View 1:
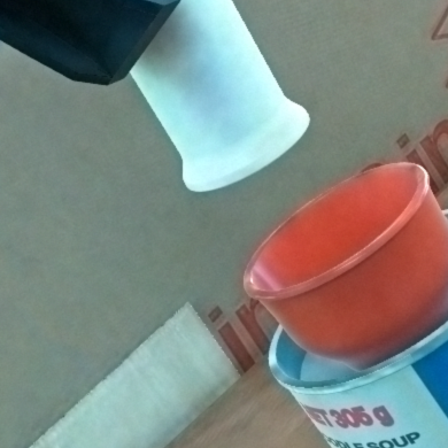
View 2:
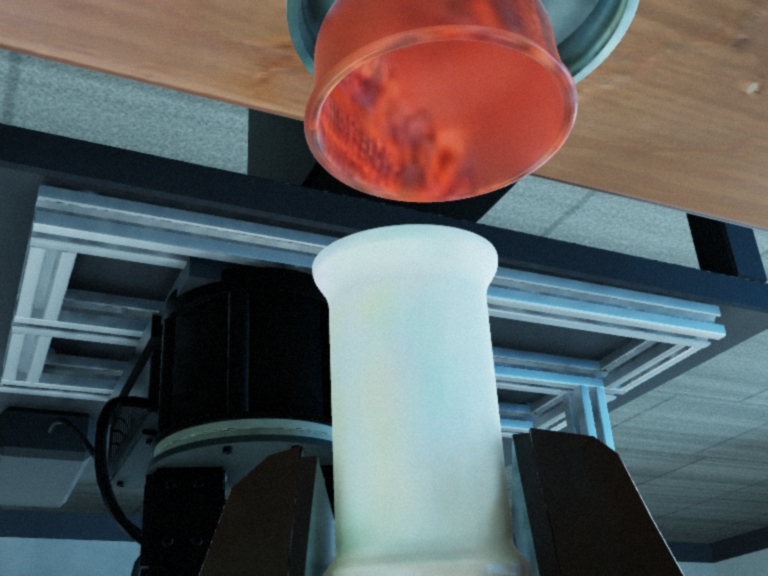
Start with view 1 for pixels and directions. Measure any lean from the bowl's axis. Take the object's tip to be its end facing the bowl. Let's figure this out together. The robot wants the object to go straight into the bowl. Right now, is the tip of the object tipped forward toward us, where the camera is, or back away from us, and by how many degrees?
Back away from us, 4 degrees.

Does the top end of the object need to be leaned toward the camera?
No

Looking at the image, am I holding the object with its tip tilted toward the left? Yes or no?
Yes

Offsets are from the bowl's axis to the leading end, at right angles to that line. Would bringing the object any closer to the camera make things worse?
Yes

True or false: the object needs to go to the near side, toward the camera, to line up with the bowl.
False

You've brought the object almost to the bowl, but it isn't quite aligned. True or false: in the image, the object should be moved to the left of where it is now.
False

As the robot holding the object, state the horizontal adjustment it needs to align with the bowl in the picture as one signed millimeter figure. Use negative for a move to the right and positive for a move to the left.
-5.5 mm
